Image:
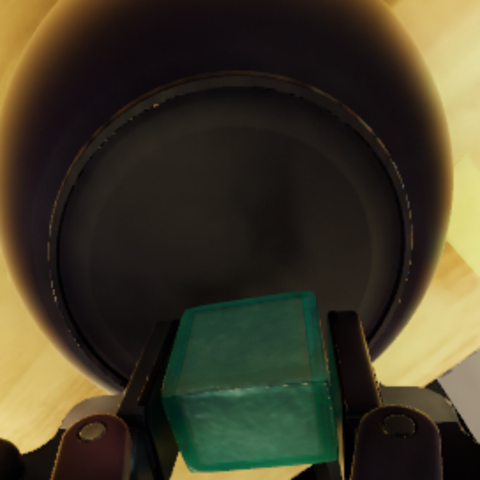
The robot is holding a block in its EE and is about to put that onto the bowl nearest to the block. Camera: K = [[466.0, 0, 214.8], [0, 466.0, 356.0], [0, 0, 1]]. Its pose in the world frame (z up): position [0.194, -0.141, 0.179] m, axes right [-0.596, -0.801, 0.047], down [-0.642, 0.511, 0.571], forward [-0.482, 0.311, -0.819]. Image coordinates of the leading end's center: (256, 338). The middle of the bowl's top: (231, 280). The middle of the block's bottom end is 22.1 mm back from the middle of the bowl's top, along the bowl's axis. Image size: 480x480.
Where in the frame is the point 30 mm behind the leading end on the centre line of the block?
(251, 416)

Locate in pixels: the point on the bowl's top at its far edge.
(257, 405)

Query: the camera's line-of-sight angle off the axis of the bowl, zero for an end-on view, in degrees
26°

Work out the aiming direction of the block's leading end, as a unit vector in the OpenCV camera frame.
[0.10, -0.58, 0.80]

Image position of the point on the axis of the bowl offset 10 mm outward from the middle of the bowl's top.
(234, 296)

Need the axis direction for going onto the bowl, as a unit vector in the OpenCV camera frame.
[-0.05, -0.57, 0.82]

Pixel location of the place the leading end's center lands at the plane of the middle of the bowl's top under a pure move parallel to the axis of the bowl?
(247, 298)

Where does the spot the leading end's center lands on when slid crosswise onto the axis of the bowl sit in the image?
(238, 318)

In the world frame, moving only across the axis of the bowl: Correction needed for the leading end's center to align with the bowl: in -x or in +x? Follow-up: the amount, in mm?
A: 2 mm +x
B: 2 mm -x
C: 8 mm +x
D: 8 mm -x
C

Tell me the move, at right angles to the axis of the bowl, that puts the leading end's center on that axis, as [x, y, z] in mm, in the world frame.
[7.9, 0.3, 0.0]

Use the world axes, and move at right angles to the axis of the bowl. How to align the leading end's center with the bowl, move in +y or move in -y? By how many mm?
0 mm

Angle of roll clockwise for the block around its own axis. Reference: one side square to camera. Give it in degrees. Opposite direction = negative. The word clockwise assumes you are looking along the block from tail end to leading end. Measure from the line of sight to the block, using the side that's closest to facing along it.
-14

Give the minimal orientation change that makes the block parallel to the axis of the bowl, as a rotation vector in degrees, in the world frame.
[8, -4, 0]

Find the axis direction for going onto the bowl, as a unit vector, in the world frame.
[0.00, 0.00, -1.00]

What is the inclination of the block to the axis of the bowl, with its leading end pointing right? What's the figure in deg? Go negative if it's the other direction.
9

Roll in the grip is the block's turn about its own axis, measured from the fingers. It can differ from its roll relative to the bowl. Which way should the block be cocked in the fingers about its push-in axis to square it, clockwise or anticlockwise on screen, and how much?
clockwise, 6°

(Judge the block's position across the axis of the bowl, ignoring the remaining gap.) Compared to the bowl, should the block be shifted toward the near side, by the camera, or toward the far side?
Toward the near side, 7 mm.

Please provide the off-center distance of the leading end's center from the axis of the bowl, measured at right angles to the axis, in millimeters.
8 mm
